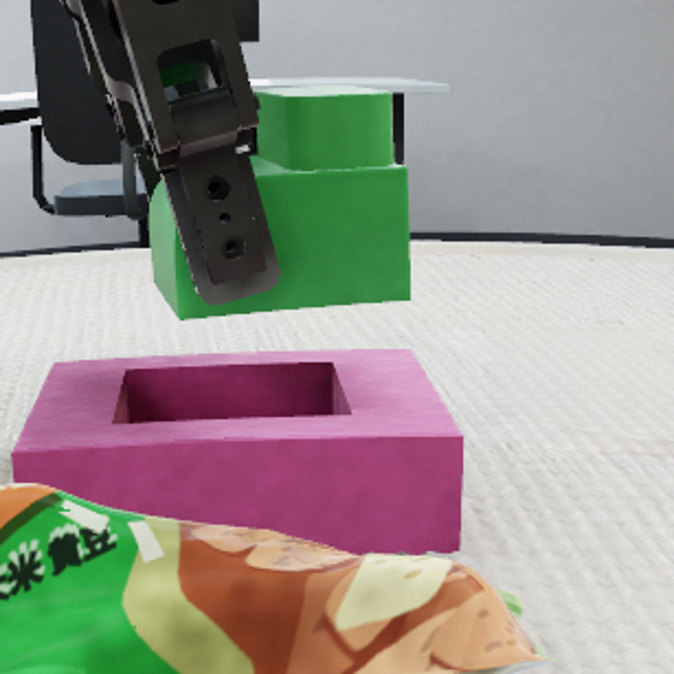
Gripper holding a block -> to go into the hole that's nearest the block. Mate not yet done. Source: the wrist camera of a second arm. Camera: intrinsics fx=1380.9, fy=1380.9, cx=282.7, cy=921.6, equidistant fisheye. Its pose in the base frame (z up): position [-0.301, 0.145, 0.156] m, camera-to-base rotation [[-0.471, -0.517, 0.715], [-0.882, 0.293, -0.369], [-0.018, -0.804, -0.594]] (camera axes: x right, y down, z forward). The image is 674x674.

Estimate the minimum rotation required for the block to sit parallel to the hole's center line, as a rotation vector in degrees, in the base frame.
[2, 0, 0]
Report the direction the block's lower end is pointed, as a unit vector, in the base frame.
[-0.01, -0.04, -1.00]
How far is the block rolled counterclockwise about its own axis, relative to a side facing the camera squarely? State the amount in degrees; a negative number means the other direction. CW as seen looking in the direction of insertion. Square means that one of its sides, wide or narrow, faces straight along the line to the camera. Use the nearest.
10
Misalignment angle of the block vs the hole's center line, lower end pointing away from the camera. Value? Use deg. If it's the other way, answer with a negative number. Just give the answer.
1
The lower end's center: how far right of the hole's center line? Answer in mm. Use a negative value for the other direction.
13
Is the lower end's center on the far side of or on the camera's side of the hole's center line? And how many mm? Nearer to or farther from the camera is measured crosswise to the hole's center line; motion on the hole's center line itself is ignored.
Unclear from this view: probably between 3 mm to the camera's side and 9 mm to the far side. I'd look again from closer, or from another side.
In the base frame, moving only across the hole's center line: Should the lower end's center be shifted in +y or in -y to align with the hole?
+y
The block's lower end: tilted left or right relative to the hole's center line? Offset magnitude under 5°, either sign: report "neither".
neither
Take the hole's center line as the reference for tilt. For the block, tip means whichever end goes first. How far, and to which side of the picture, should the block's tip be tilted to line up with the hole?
2° to the left
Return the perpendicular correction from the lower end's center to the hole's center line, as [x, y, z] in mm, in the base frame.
[3.3, 13.4, 0.0]
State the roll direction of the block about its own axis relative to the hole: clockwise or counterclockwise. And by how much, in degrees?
counterclockwise, 8°
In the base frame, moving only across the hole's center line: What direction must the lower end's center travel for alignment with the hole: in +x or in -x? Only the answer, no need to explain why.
+x
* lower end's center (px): (274, 289)
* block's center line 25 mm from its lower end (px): (269, 205)
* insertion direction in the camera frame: [0.02, 0.80, 0.59]
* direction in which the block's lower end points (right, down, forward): [0.05, 0.80, 0.60]
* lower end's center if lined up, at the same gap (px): (227, 292)
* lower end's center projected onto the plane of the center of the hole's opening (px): (276, 385)
